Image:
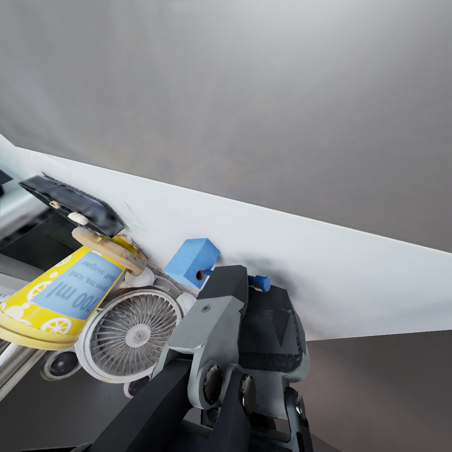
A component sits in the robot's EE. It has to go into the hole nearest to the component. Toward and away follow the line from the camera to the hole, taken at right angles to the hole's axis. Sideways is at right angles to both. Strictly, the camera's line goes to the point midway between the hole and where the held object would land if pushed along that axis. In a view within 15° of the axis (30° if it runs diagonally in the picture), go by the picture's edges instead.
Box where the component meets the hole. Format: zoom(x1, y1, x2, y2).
zoom(150, 220, 250, 320)
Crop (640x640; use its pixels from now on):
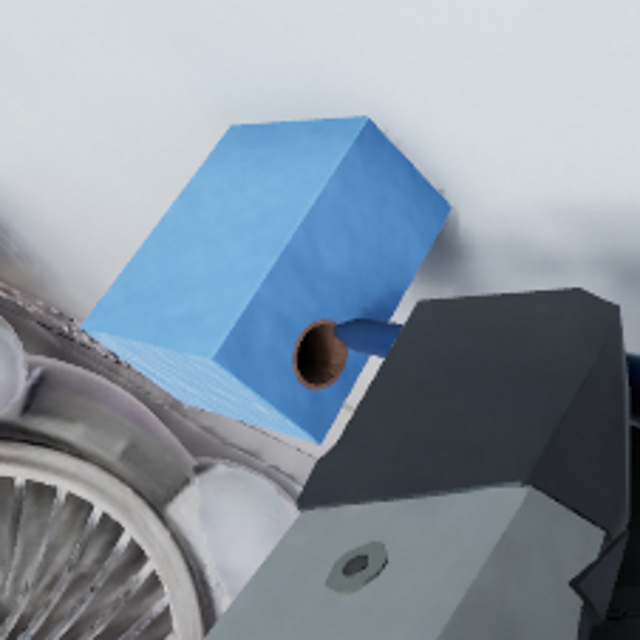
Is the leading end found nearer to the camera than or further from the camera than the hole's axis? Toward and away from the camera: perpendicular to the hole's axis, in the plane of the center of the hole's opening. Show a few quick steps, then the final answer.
Leading end at [338, 330], hole at [320, 354]
Gap along the axis ≈ 0.4 mm
Pushed straight in, it lands at [336, 330]
Its miss has a component of 10.0 px further from the camera
Scale that way ≈ 6.51 px/mm
Offset = 10.0 / 6.51 = 1.5 mm
Answer: Further
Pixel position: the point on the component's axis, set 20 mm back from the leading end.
[451, 352]
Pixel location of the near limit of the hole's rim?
[297, 350]
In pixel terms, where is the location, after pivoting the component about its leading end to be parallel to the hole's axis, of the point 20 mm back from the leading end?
[451, 350]
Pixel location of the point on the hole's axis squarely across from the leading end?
[322, 354]
